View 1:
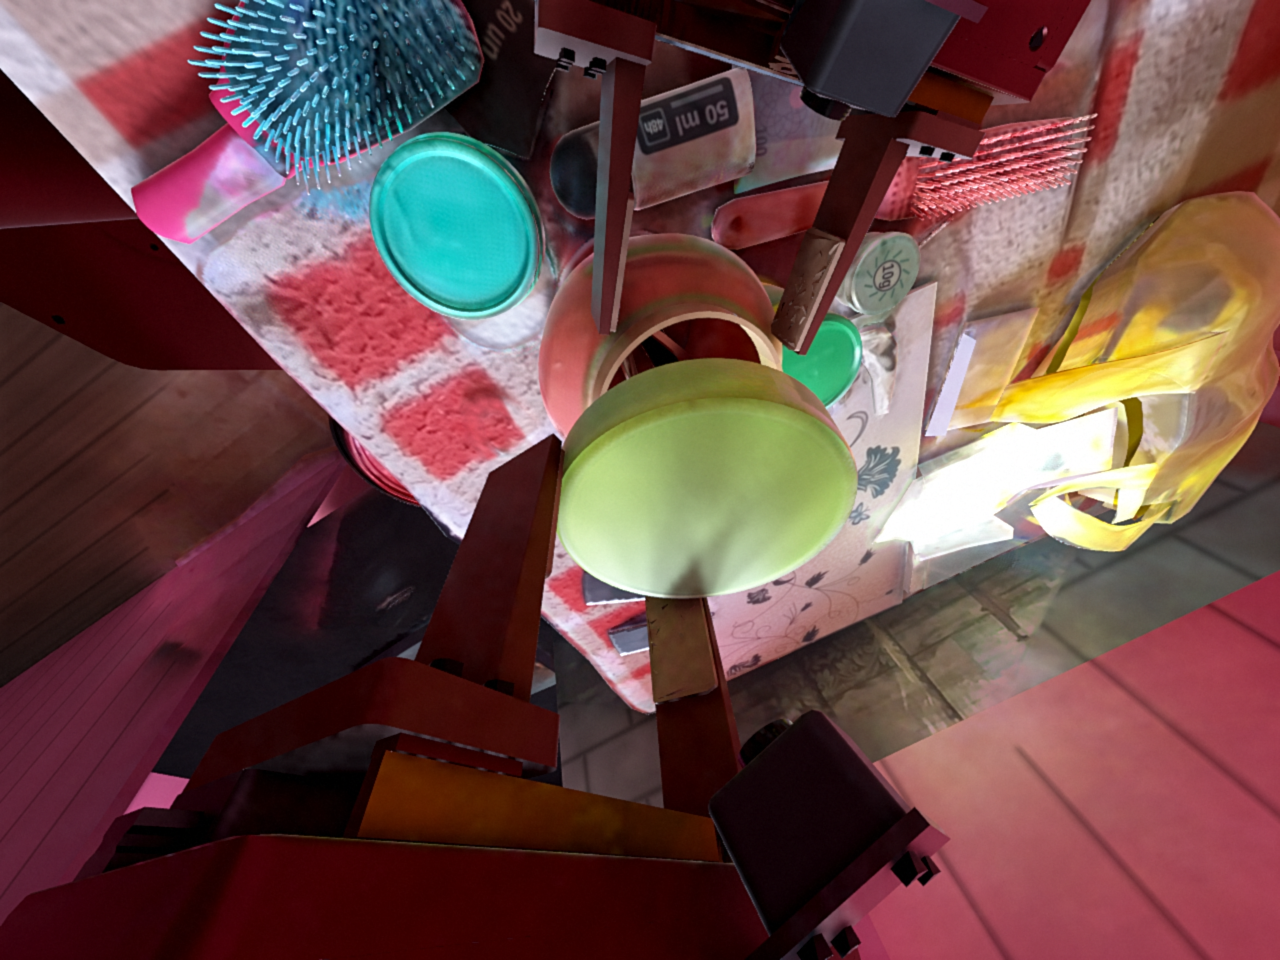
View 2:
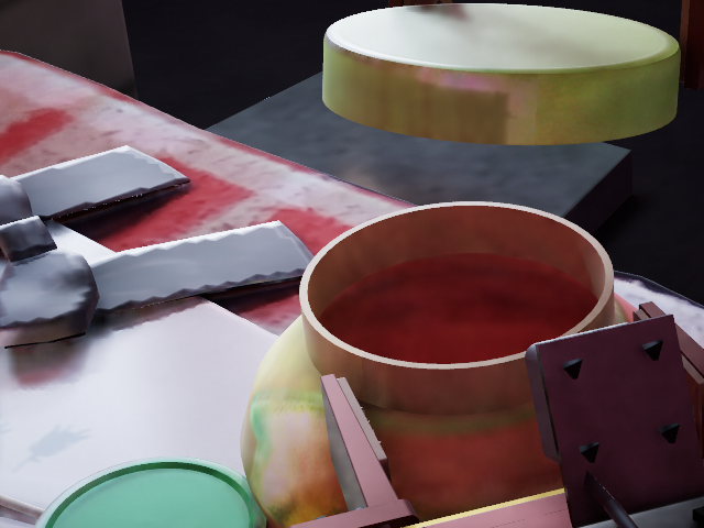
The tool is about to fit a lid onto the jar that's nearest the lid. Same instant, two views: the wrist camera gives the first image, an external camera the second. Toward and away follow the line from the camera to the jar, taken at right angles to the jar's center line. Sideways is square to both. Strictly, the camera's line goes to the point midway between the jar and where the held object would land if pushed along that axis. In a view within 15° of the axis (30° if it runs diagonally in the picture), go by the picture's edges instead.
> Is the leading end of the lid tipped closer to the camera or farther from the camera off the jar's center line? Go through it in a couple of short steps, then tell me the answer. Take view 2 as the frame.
If it were straight, the lid would be seen about 64° from end-on
It's seen about 77° from end-on
Its rear end leans 77 - 64 = 13° farther from the camera, so its leading end points closer to the camera
Final answer: closer

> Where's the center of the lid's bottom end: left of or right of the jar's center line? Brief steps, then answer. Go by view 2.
Leading end at (498, 101), jar at (455, 278)
Gap along the axis ≈ 44.7 mm
Pushed straight on, it lands at (507, 260)
Its miss has a component of 53.2 px right
Scale that way ≈ 4.0 px/mm
Offset = 53.2 / 4.0 = 13.3 mm
Final answer: right

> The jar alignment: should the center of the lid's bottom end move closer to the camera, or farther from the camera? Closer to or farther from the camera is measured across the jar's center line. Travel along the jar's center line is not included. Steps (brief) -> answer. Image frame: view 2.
View 2: leading end at (498, 101), jar at (455, 278)
View 1: leading end at (695, 483), jar at (693, 414)
Let g be the gap along the axis, d the offset away from view 2's camera, and s the offset to the right in view 2
s ≈ 13.3 mm
In view 2 it looks 41.6 mm out along the axis: 0.85 g + 0.53 d - 0.01 s = 41.6
In view 1 it looks -12.5 mm across the axis (right is positive): -0.89 d - 0.45 s = -12.5
Solving: g = 44.5 mm, d = 7.3 mm
Final answer: closer

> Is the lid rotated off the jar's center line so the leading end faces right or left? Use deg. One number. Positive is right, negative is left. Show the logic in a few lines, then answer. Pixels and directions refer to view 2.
Leading end at (498, 101)
10 mm back along its center line: (500, 59)
If it were straight, that would be at (496, 63)
The difference has a component of 4.5 px right
At about 4.24 px/mm, that's 4.5 / 4.24 = 1.1 mm
Its rear end leans asin(1.1 / 10) = 6° that way, so its leading end points left
Final answer: -6
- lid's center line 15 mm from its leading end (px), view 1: (702, 521)
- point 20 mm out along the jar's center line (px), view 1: (711, 438)
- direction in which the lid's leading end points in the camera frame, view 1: [-0.03, -0.70, 0.71]
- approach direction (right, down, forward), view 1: [-0.23, -0.56, 0.79]
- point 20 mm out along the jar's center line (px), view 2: (450, 209)
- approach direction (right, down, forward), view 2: [0.09, 0.85, 0.52]
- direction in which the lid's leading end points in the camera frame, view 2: [-0.02, 0.95, 0.31]
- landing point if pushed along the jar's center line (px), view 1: (657, 419)

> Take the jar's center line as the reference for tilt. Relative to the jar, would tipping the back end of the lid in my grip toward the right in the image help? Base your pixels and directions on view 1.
Yes

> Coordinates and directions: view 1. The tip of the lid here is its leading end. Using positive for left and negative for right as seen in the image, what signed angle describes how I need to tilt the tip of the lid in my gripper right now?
14°
